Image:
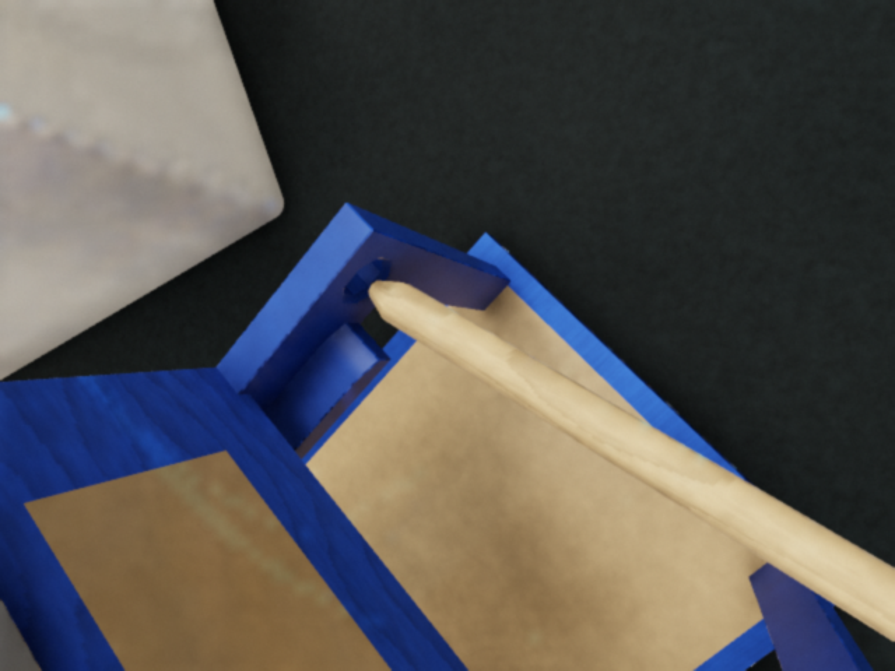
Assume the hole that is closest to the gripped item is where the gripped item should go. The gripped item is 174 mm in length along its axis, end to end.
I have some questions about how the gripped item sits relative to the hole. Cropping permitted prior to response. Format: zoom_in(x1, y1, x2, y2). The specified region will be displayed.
zoom_in(300, 200, 520, 420)
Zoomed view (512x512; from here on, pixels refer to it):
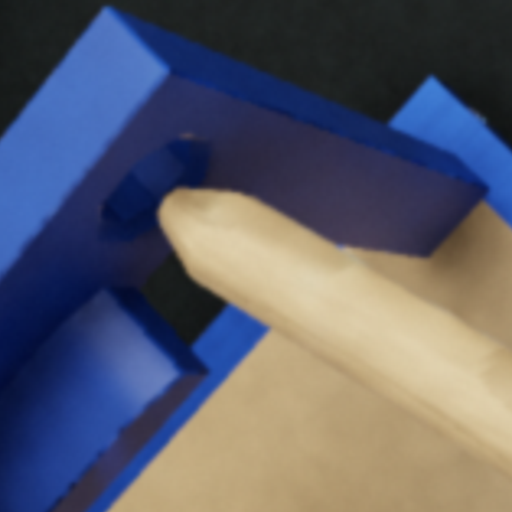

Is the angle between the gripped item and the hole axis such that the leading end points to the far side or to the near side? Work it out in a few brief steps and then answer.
If it were straight, the gripped item would be seen about 67° from end-on
It's seen about 58° from end-on
Its tail end leans 67 - 58 = 9° to the near side, so its leading end points to the far side
Final answer: far side

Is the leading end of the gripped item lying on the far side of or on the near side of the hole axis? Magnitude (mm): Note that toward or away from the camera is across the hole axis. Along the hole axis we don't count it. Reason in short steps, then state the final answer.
Leading end at (170, 205), hole at (154, 189)
Gap along the axis ≈ 2.0 mm
Pushed straight in, it lands at (155, 189)
Its miss has a component of 1.3 px to the far side
Scale that way ≈ 4.81 px/mm
Offset = 1.3 / 4.81 = 0.3 mm
Final answer: 0.3 mm to the far side

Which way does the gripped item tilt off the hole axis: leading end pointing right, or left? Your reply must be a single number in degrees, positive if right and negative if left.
-13
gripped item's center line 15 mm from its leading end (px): (307, 288)
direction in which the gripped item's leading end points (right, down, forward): [-0.79, -0.48, 0.39]
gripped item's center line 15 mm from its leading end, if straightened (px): (287, 329)
